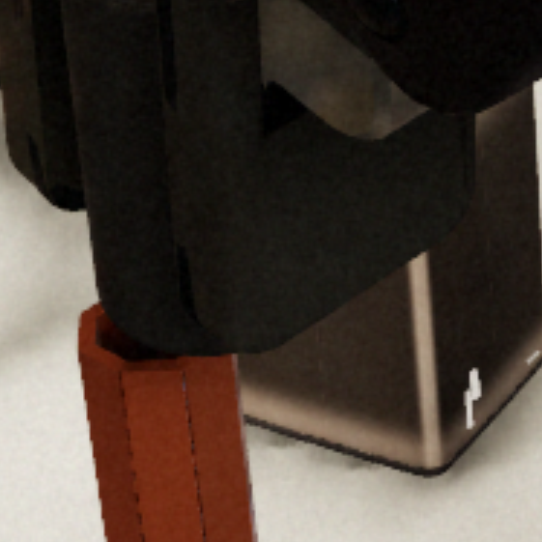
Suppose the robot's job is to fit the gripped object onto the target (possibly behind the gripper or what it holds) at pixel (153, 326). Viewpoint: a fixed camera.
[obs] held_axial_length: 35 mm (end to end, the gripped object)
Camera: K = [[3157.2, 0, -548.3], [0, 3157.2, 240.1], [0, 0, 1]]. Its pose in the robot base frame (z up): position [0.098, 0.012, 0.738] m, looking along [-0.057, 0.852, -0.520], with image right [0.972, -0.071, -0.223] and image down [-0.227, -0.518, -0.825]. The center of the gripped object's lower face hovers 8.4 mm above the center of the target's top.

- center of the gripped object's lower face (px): (208, 278)
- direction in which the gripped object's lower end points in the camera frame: [0.23, 0.70, 0.68]
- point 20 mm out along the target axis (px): (125, 114)

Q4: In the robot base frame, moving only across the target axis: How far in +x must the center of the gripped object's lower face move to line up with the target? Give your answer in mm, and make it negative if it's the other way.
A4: -3.3

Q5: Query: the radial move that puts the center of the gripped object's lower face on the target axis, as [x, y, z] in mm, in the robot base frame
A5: [-3.3, 7.0, 0.0]

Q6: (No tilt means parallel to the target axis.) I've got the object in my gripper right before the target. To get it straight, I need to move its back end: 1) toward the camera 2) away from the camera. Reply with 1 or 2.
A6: 2

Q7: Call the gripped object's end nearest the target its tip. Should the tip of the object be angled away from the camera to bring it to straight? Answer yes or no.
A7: no

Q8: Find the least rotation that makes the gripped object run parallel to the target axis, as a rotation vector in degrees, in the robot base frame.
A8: [-11, 1, 0]

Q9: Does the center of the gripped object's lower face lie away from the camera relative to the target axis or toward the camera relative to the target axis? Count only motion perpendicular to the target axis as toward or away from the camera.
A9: toward

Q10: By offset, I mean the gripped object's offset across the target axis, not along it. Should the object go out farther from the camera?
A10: Yes

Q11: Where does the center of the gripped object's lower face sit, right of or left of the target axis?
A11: right

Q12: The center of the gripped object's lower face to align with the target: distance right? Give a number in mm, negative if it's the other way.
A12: -4.6
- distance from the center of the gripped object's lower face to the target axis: 7.8 mm
